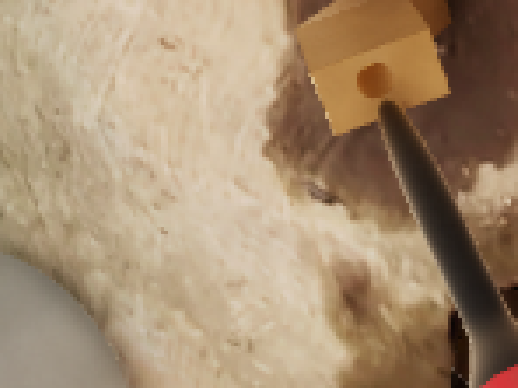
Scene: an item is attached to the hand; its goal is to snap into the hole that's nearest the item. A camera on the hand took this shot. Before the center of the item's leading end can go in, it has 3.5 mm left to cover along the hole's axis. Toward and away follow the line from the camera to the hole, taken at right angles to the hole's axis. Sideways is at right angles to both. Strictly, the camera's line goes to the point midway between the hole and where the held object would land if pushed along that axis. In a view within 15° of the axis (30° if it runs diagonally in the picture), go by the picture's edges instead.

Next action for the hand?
Swing the item's rear end 4° to the near side, pivoting on its leading end. Shift the item 7.2 mm to the near side. Then guide it straight in.
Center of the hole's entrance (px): (375, 80)
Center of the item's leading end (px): (386, 105)
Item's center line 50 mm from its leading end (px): (424, 184)
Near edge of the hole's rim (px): (368, 64)
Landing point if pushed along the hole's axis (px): (384, 101)
